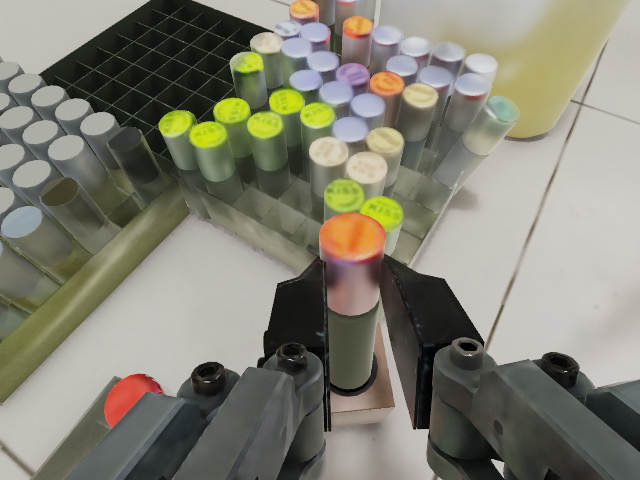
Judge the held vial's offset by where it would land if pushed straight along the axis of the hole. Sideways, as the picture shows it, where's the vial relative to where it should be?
Too far left
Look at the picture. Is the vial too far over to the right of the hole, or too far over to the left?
left
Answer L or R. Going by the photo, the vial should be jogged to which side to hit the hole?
R
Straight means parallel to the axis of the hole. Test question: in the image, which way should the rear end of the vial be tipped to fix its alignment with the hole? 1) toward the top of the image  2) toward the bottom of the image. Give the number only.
2
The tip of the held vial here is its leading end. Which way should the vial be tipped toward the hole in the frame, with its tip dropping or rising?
rising
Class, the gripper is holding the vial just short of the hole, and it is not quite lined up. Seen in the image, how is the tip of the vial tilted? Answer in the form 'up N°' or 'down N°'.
down 15°
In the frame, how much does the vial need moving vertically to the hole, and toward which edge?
3.8 mm, toward the top edge
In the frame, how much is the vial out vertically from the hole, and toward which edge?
3.8 mm, toward the bottom edge
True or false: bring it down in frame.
False
